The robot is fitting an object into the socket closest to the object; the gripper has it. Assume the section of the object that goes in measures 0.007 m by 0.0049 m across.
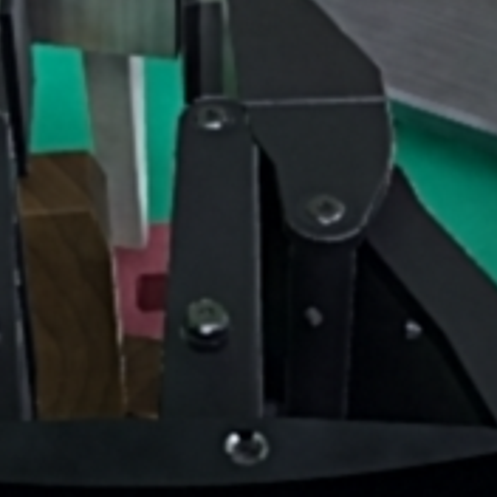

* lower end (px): (125, 240)
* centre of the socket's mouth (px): (165, 291)
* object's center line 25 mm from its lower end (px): (120, 165)
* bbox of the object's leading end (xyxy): [104, 230, 147, 251]
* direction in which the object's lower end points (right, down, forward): [0.08, 0.57, 0.81]
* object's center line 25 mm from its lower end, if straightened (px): (118, 143)
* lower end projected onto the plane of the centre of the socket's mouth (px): (128, 268)
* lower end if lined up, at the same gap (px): (163, 263)
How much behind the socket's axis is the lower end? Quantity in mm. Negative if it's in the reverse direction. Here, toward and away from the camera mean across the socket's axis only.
5.0
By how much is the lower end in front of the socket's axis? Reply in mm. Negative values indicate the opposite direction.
-5.0
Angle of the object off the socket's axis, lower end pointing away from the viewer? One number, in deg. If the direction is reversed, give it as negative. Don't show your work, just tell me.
10
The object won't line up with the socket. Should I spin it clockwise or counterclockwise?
Spin it 12° counterclockwise.
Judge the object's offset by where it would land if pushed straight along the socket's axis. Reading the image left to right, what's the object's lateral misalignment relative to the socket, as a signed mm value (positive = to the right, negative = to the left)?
-6.0 mm
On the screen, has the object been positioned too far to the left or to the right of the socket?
It has been positioned too far to the left.
